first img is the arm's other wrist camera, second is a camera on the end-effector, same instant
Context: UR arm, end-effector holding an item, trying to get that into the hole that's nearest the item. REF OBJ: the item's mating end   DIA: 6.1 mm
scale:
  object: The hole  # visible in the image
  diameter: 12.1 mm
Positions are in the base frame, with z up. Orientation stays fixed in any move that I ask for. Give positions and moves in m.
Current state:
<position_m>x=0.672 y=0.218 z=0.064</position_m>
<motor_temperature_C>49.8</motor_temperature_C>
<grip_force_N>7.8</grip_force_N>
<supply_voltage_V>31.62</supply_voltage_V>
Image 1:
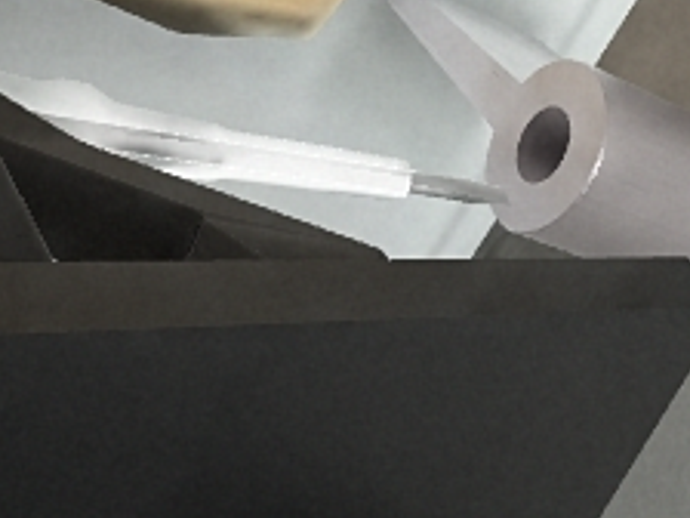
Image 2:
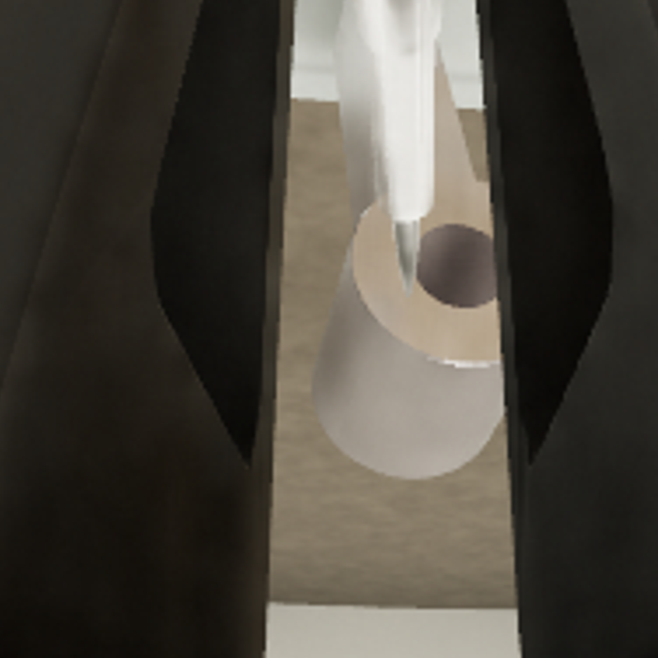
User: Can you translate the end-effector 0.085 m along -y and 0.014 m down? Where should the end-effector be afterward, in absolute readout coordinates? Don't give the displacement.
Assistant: x=0.672 y=0.133 z=0.050
